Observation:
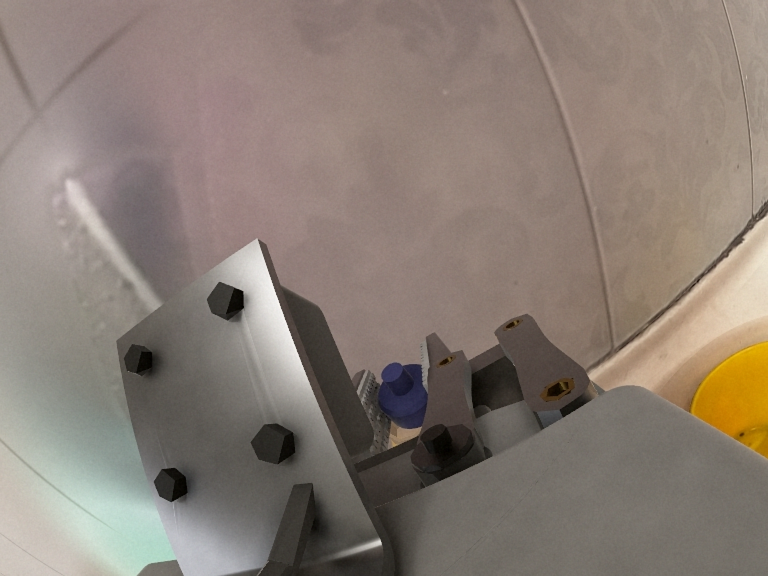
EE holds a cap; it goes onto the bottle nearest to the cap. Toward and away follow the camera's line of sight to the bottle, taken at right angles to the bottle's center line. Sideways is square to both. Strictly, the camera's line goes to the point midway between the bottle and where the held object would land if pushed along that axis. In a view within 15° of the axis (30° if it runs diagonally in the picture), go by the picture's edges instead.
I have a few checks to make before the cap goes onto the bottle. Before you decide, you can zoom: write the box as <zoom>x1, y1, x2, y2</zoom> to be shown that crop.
<zoom>350, 340, 470, 460</zoom>
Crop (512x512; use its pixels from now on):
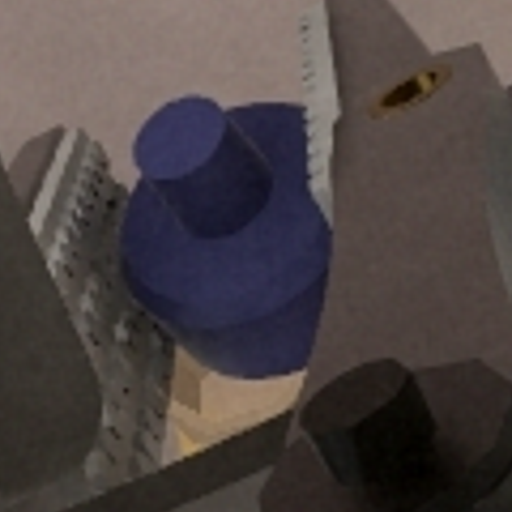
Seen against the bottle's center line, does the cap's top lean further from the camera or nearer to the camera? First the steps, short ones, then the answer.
If it were straight, the cap would be seen about 46° from end-on
It's seen about 41° from end-on
Its top leans 46 - 41 = 5° nearer to the camera, so its leading end points further from the camera
Answer: Nearer
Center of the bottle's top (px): (241, 350)
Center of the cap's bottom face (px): (282, 266)
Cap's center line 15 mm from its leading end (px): (213, 181)
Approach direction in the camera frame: [0.47, 0.75, 0.46]
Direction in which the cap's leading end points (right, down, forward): [0.47, 0.71, 0.53]
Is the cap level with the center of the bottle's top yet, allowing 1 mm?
No
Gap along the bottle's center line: 8.5 mm
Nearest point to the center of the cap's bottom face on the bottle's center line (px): (203, 304)
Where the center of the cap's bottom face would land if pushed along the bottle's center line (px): (318, 314)
